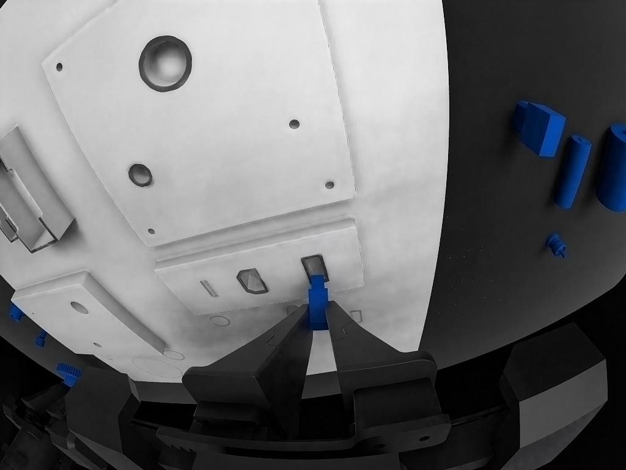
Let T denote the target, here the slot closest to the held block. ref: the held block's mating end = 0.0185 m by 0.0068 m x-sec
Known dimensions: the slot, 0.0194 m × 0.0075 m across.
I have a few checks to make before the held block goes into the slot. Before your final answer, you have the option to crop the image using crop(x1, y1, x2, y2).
crop(260, 220, 380, 340)
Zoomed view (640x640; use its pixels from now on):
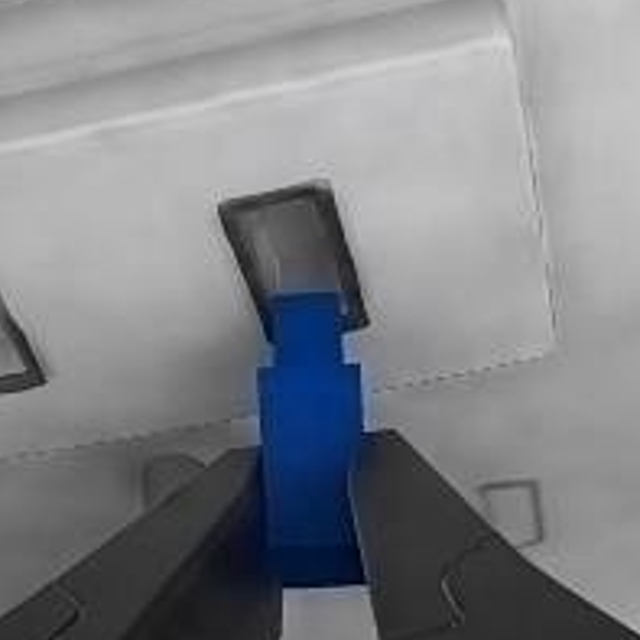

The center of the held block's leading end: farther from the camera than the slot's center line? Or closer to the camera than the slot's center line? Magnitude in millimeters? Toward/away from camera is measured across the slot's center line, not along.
Farther, 9.6 mm

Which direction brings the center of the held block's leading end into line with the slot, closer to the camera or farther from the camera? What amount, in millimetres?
Closer, 9.6 mm

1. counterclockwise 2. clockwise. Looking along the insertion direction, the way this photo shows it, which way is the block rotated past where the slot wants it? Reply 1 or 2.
2

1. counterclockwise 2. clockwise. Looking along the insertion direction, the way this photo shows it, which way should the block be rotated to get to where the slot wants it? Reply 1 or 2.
1

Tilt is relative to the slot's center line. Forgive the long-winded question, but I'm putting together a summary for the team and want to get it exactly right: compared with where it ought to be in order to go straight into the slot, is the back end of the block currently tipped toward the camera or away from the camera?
Away

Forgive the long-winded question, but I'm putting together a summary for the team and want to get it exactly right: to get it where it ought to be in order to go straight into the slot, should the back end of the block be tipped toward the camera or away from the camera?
Toward

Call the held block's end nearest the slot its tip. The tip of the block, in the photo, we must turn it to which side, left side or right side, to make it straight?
left

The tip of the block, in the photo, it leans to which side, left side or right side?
right

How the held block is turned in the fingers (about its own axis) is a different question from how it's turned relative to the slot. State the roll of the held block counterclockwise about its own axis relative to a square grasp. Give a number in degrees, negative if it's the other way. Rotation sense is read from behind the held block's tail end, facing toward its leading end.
-8
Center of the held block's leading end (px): [308, 344]
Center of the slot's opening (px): [297, 269]
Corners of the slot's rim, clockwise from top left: [239, 214], [314, 198], [351, 318], [282, 332]
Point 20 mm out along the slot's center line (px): [315, 430]
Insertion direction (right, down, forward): [-0.08, -0.67, 0.74]
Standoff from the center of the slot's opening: 2.4 mm
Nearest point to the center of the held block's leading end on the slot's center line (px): [299, 286]
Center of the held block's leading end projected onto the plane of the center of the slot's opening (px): [306, 326]
